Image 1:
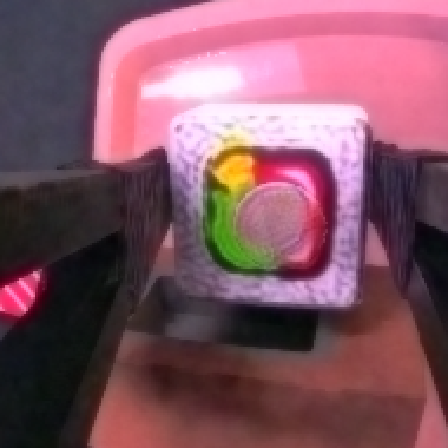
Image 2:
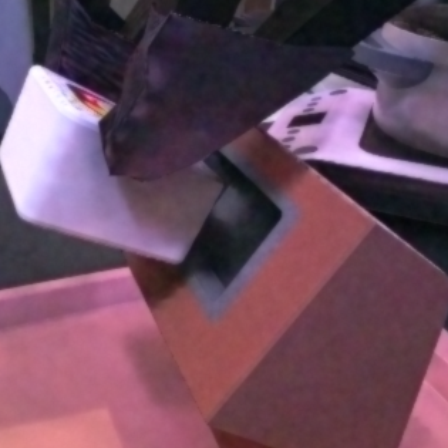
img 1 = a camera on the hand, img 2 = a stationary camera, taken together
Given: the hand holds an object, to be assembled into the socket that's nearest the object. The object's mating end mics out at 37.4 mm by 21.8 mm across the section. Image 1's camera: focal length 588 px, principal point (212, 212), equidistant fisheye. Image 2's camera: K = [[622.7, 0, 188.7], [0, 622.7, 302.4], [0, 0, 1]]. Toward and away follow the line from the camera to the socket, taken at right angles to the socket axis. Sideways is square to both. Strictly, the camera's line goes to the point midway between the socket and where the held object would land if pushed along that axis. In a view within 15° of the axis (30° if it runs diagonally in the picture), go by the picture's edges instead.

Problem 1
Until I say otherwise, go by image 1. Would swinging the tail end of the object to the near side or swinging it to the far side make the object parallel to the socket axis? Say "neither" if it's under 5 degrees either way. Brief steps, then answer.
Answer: If it were straight, the object would be seen about 59° from end-on
It's seen about 67° from end-on
Its tail end leans 67 - 59 = 8° to the far side, so its leading end points to the near side
=> Near side
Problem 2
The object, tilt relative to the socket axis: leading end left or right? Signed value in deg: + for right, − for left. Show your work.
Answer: Leading end at (272, 288)
30 mm back along its center line: (275, 148)
If it were straight, that would be at (274, 153)
The difference has a component of 1.7 px right
At about 5.12 px/mm, that's 1.7 / 5.12 = 0.3 mm
Its tail end leans asin(0.3 / 30) = 1° that way, so its leading end points left
=> -1
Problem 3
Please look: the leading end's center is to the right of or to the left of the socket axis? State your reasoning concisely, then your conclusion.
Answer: Leading end at (272, 288), socket at (227, 310)
Gap along the axis ≈ 6.0 mm
Pushed straight in, it lands at (271, 311)
Its miss has a component of 44.1 px right
Scale that way ≈ 4.59 px/mm
Offset = 44.1 / 4.59 = 9.6 mm
=> Right
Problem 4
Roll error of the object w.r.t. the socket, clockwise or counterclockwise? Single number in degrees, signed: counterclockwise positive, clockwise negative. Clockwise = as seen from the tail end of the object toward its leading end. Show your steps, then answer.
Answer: Across its leading end, its midline runs from (189, 282) to (357, 293)
Matched to the socket, that would run from (190, 281) to (357, 295)
So it's rolled about 2° counterclockwise
=> 2
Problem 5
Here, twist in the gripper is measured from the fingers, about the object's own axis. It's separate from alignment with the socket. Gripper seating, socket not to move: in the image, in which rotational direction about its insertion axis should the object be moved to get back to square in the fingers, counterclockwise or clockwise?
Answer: Counterclockwise
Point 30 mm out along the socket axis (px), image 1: (225, 182)
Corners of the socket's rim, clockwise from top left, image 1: (159, 274), (322, 291), (312, 354), (123, 330)
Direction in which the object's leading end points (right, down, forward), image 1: [0.01, 0.96, 0.27]
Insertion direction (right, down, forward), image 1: [0.03, 0.91, 0.41]
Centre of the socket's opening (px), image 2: (214, 218)
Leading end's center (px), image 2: (178, 194)
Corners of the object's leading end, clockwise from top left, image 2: (172, 130), (229, 183), (184, 268), (137, 203)
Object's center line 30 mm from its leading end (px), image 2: (60, 148)
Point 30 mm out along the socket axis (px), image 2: (107, 153)
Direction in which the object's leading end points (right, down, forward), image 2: [0.82, 0.24, 0.53]
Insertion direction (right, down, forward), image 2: [0.75, 0.36, 0.56]
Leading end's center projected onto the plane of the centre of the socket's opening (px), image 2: (196, 205)
